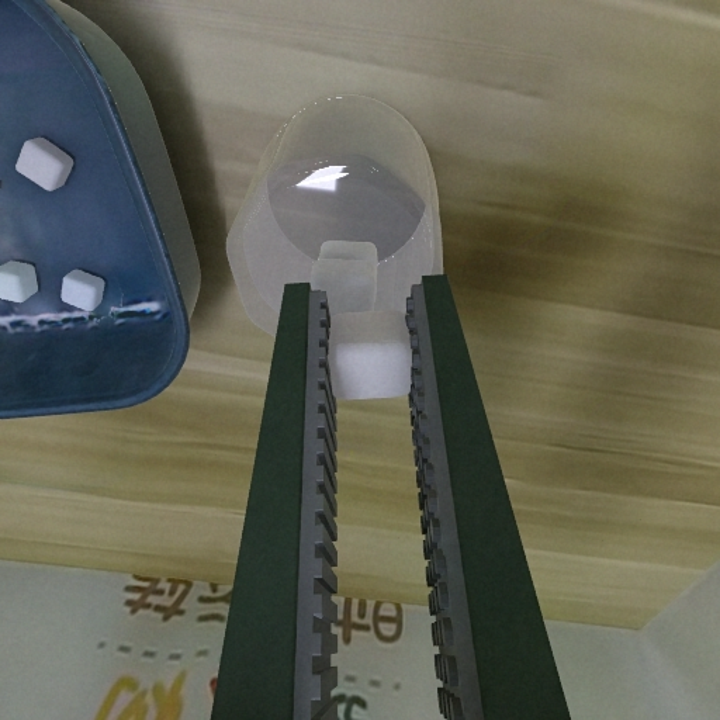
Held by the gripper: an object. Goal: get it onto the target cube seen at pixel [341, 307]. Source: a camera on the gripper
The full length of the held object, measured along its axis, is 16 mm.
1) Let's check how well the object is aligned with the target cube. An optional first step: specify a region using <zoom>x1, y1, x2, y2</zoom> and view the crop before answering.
<zoom>280, 200, 490, 410</zoom>
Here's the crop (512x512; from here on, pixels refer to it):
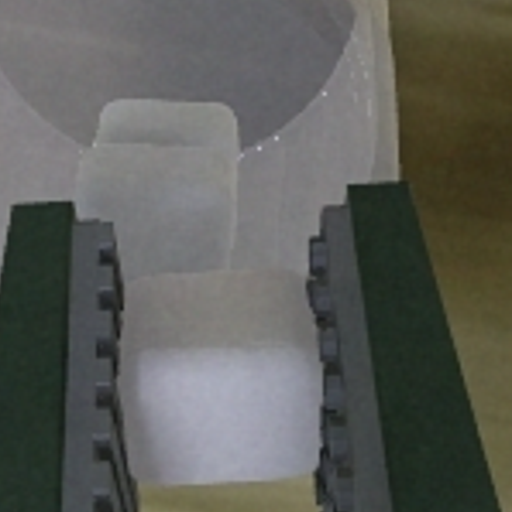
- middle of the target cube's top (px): (151, 261)
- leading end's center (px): (217, 324)
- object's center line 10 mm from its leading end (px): (220, 386)
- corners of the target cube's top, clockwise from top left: (76, 190), (229, 197), (220, 327), (79, 321)
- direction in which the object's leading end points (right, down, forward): [-0.01, -0.56, 0.83]
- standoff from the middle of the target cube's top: 1.6 cm
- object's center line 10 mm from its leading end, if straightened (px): (217, 388)
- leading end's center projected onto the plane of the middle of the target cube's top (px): (216, 241)
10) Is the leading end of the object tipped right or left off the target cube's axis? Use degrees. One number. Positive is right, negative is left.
-1
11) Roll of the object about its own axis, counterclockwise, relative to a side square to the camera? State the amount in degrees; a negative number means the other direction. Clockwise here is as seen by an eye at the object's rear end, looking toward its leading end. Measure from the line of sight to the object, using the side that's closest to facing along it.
2
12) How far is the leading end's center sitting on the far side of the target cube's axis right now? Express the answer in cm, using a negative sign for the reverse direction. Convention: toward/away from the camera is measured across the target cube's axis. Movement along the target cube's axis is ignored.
-0.3
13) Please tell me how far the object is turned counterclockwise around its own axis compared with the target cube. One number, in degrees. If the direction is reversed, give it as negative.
7
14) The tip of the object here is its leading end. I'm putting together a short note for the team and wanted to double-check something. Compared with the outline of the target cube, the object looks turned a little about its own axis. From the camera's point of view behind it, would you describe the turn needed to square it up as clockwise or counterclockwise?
Clockwise
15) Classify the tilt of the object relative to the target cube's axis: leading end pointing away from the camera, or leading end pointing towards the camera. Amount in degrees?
1° away
